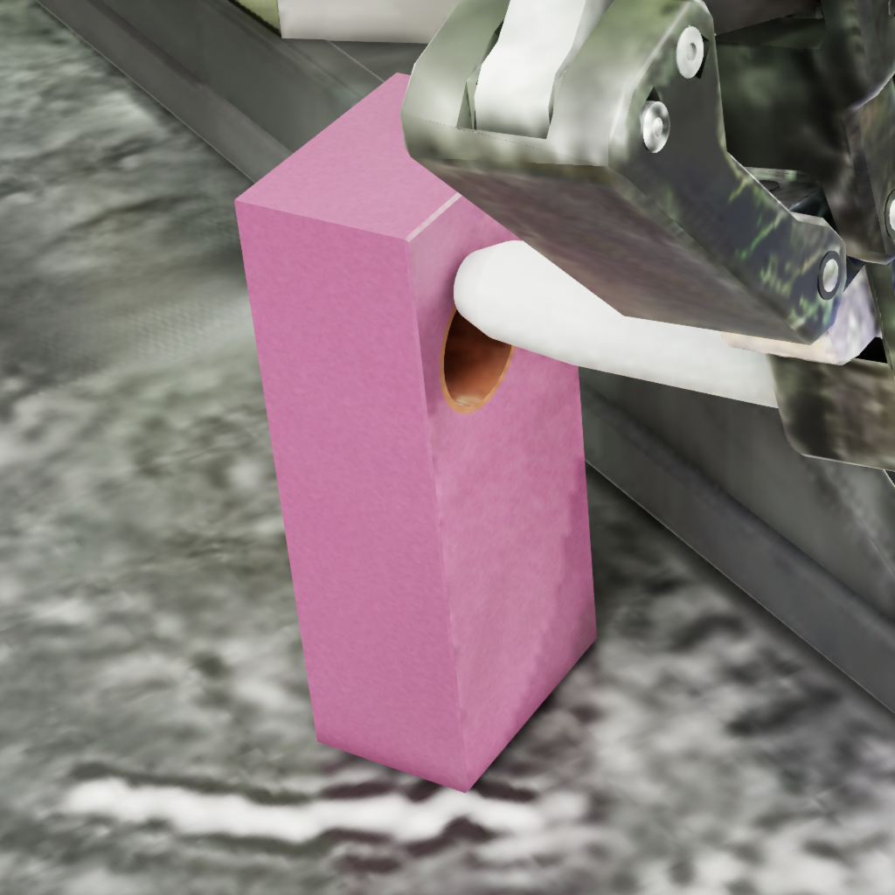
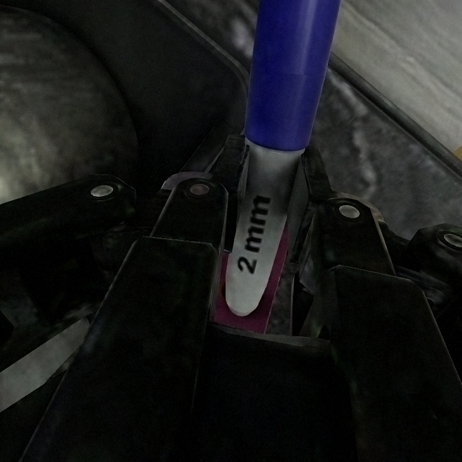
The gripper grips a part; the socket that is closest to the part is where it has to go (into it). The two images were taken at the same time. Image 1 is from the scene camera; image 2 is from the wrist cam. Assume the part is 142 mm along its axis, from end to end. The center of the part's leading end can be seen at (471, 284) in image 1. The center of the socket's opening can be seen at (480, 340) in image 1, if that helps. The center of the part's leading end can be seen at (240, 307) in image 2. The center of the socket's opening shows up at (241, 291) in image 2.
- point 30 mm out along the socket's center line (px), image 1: (651, 383)
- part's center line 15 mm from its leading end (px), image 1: (554, 298)
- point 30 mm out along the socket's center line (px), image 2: (249, 244)
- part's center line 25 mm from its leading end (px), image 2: (247, 270)
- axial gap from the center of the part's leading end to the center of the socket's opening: 1.0 mm
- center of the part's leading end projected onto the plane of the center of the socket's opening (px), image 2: (240, 309)
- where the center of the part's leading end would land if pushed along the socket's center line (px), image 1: (465, 282)
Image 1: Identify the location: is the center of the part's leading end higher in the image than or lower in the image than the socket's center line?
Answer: higher
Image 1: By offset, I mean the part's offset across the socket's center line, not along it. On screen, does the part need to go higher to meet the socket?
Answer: No
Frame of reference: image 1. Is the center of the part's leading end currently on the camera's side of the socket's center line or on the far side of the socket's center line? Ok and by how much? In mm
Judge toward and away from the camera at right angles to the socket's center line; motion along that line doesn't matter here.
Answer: 9.3 mm to the camera's side
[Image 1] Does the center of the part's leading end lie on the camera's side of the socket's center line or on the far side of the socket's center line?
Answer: camera's side
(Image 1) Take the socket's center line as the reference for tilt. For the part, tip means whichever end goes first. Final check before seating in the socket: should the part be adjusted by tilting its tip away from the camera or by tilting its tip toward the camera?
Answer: It should be adjusted by tilting its tip 4° toward the camera.
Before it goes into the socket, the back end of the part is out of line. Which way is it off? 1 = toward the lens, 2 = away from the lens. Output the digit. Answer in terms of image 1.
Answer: 1
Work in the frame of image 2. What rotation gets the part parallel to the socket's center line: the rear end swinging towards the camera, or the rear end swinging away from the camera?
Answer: away
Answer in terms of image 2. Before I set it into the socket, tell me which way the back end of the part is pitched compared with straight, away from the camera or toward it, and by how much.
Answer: Toward the camera by 5°
